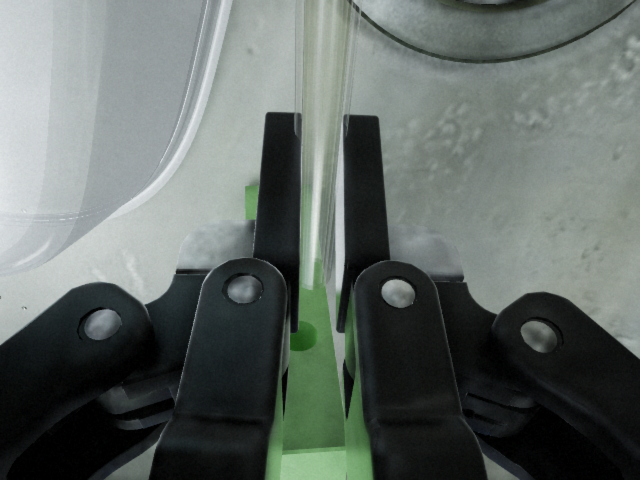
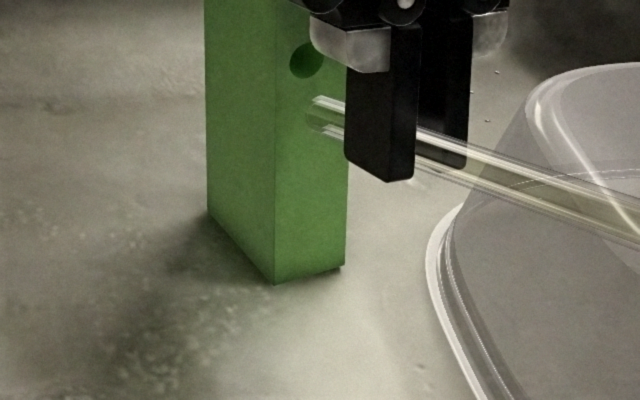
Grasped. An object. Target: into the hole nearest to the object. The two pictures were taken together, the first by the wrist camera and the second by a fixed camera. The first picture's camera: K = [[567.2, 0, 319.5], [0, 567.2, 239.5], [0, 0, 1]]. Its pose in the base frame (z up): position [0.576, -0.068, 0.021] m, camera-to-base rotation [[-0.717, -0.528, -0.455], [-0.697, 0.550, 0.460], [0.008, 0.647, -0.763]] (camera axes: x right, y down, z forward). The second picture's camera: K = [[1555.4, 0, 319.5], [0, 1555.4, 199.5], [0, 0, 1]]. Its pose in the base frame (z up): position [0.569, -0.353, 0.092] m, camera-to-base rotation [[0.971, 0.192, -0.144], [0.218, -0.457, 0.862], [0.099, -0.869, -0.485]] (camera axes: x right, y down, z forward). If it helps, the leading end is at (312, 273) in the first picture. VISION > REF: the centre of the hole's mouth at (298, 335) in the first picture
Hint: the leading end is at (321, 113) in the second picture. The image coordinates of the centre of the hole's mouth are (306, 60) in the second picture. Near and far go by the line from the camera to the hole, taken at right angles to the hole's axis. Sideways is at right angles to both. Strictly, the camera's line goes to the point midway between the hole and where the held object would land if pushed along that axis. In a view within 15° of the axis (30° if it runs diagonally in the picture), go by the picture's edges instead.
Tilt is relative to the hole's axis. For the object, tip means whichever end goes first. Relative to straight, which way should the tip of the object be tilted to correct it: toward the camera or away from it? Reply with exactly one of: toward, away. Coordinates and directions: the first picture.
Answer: toward

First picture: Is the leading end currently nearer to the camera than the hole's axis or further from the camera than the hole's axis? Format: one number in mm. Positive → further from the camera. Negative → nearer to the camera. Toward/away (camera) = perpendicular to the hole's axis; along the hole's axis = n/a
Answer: 8.0

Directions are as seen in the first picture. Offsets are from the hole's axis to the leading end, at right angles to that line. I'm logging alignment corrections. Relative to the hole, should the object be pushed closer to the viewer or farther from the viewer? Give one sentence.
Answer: It should be pushed closer to the viewer.

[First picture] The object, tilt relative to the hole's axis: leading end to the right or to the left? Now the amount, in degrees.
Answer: 0°
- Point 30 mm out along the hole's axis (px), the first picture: (300, 251)
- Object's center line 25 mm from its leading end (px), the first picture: (315, 216)
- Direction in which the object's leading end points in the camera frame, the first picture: [-0.04, 0.56, 0.83]
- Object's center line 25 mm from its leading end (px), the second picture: (371, 131)
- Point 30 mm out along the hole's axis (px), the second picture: (364, 108)
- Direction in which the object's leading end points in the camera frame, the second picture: [-0.49, -0.22, 0.84]
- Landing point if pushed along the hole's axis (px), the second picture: (293, 89)
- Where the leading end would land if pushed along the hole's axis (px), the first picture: (310, 313)

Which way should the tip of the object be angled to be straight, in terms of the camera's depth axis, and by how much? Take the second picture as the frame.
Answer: Toward the camera, 11°

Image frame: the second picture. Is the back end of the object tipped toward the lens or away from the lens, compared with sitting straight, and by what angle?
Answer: Toward the lens, 11°
